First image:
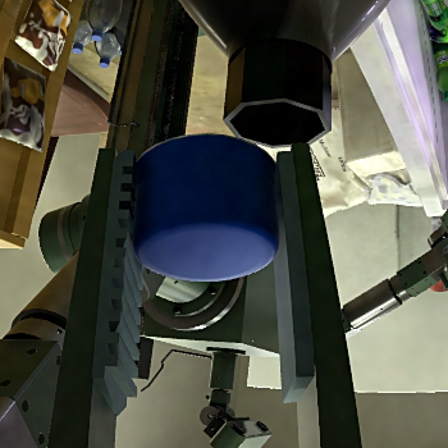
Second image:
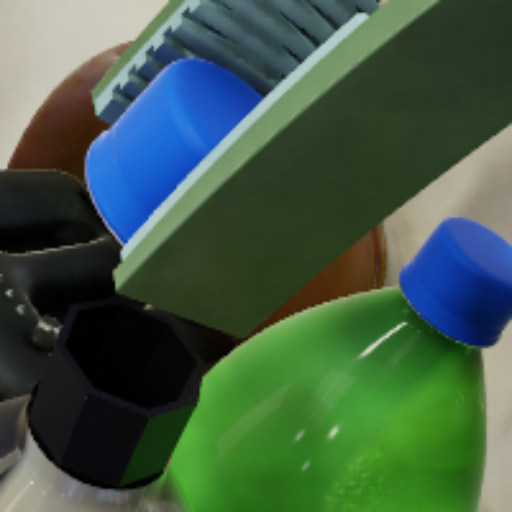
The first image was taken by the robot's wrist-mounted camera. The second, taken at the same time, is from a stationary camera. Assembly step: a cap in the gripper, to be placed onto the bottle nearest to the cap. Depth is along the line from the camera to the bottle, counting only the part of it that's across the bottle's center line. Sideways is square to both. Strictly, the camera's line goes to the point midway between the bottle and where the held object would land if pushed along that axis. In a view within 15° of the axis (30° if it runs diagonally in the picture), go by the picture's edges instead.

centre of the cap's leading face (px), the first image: (205, 178)
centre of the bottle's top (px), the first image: (277, 125)
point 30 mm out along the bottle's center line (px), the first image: (270, 253)
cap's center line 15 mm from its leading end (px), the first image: (205, 240)
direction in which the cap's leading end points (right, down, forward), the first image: [0.01, -0.79, 0.62]
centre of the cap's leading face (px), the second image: (166, 209)
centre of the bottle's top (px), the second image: (132, 353)
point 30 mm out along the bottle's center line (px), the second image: (216, 188)
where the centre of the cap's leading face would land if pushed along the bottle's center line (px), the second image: (128, 287)
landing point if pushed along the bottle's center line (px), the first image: (211, 115)
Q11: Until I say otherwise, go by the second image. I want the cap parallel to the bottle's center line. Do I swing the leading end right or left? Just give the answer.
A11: right
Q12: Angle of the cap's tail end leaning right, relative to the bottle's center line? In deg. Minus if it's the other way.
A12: 14
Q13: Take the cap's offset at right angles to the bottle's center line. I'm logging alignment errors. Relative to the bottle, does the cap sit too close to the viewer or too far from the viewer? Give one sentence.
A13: It sits too far from the viewer.
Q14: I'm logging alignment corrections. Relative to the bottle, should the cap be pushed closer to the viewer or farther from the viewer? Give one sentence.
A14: It should be pushed closer to the viewer.
